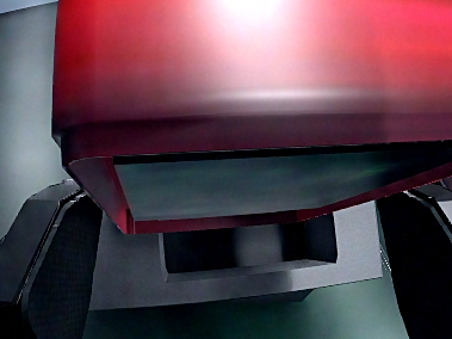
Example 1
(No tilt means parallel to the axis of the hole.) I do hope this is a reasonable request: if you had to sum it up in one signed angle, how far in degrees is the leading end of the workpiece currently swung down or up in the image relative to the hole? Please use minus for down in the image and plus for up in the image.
-3°
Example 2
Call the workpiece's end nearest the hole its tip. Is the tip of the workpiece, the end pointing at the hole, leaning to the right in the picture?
No
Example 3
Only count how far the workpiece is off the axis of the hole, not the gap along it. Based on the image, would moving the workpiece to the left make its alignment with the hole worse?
Yes
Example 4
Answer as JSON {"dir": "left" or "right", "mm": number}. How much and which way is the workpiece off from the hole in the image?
{"dir": "left", "mm": 13.6}
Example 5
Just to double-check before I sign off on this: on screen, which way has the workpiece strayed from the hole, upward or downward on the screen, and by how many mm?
Upward, 14.2 mm
